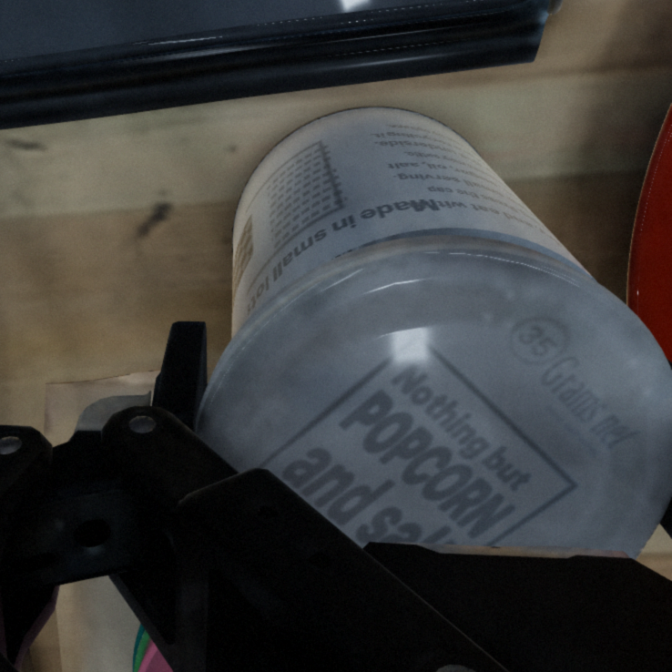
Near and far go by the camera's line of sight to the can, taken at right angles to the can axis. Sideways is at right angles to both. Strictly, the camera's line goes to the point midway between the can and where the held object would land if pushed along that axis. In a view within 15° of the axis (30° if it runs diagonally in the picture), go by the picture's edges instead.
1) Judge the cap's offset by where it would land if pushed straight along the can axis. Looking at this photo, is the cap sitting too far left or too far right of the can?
It's sitting too far left.

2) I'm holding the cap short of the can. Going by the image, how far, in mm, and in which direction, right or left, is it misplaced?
3.1 mm, left

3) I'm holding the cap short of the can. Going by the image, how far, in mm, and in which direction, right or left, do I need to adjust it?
3.1 mm, right

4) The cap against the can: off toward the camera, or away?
toward the camera

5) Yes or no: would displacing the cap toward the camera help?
No
